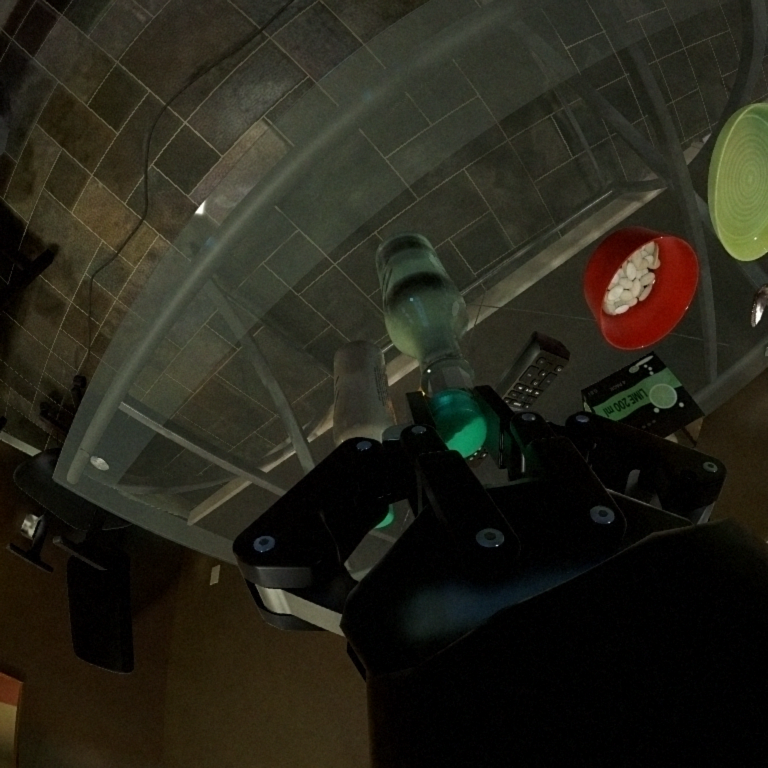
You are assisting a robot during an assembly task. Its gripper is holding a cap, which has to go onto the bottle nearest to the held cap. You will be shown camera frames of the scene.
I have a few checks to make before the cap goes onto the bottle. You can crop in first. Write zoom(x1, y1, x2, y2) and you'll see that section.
zoom(390, 360, 490, 460)
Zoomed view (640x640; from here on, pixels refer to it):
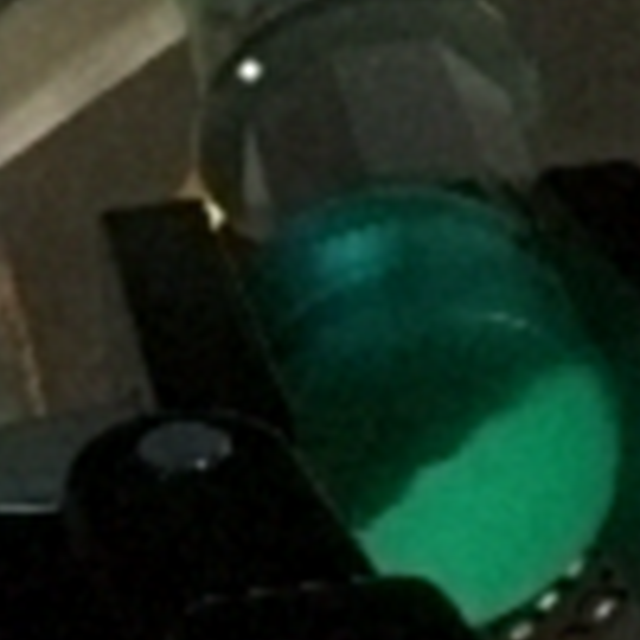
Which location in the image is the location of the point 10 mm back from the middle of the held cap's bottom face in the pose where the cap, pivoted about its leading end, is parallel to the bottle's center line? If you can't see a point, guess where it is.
(416, 464)
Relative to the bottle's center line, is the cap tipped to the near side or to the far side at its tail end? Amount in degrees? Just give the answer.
18 degrees to the near side
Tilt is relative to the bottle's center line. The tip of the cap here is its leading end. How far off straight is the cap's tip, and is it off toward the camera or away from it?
18°, away from the camera
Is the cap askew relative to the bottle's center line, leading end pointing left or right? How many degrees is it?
4 degrees left
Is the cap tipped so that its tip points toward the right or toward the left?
Its tip points toward the left.
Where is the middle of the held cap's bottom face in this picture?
(384, 354)
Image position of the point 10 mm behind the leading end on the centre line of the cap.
(415, 426)
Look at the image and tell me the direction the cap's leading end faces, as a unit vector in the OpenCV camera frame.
[-0.05, -0.40, 0.92]
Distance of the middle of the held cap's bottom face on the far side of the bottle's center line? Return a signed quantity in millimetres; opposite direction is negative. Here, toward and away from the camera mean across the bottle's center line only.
0.3
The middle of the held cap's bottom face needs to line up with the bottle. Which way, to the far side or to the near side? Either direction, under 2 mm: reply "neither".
neither
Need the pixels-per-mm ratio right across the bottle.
14.2
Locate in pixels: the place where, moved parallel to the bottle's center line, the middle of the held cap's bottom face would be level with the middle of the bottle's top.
(364, 287)
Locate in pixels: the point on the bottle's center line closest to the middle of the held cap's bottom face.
(436, 335)
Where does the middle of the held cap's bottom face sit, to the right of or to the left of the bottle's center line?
left
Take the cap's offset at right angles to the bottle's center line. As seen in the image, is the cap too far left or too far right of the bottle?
Too far left
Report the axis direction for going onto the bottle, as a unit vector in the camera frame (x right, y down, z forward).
[-0.09, -0.67, 0.74]
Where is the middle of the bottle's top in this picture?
(414, 268)
